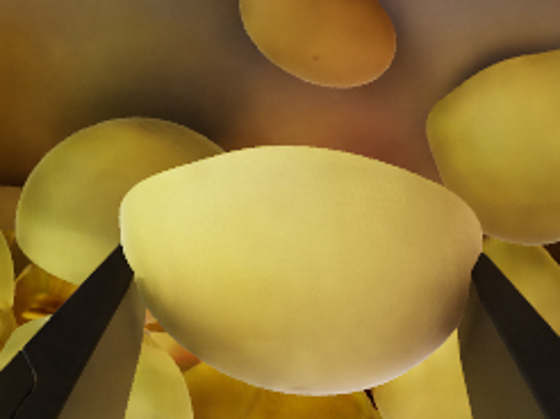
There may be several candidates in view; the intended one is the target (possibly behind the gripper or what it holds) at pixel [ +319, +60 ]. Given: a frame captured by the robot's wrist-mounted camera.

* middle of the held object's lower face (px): (306, 236)
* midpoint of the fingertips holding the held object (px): (306, 257)
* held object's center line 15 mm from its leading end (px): (306, 312)
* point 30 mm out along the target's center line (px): (322, 160)
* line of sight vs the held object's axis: 65°
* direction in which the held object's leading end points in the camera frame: [-0.02, -0.91, 0.41]
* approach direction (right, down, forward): [-0.05, -0.82, 0.58]
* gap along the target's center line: 49 mm
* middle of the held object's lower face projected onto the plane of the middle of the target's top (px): (302, 59)
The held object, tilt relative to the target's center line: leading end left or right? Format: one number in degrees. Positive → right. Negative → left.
1
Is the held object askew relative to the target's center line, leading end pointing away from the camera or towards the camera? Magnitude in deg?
11° towards
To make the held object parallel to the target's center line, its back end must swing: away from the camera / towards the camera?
towards
